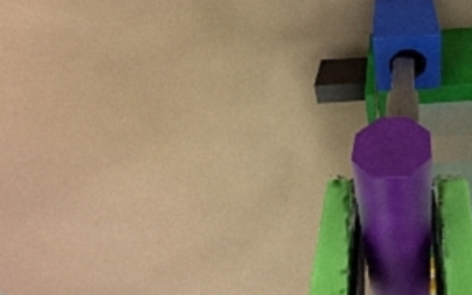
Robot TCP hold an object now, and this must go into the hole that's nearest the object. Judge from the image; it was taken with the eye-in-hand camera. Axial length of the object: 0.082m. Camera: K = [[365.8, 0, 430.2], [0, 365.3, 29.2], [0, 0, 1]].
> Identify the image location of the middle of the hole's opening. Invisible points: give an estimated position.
x=407, y=64
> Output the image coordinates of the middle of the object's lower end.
x=404, y=62
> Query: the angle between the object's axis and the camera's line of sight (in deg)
36°
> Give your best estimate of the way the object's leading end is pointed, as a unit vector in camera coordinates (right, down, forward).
[-0.05, -0.51, 0.86]
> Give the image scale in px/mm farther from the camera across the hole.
1.9
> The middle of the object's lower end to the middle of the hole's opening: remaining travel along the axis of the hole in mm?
2.4 mm
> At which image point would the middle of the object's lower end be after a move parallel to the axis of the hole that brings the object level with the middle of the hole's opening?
x=403, y=59
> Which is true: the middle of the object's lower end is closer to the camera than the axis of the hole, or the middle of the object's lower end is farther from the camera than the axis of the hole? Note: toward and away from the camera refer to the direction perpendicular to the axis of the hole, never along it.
closer
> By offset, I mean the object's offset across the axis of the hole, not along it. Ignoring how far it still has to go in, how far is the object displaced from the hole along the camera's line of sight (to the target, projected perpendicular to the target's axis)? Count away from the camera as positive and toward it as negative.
-3.0 mm
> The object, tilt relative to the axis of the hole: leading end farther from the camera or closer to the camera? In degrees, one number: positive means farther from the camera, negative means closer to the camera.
1
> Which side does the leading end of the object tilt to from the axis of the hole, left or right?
right
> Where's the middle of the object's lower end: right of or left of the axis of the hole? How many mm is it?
left, 1.6 mm
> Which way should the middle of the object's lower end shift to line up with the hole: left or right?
right
